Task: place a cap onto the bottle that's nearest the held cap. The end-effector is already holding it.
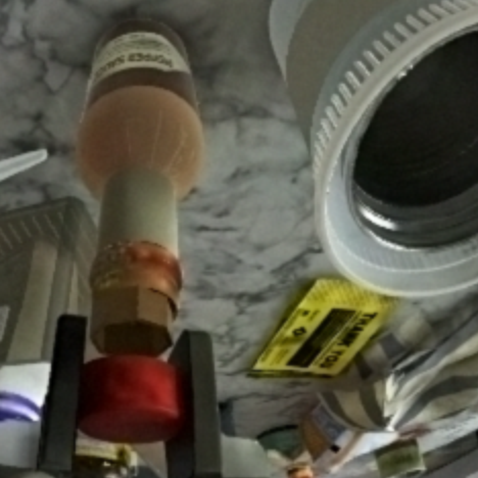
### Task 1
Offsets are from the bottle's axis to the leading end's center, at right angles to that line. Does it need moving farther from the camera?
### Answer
No.

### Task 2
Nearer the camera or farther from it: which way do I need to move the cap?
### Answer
Nearer the camera.

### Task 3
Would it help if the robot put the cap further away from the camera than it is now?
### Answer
No
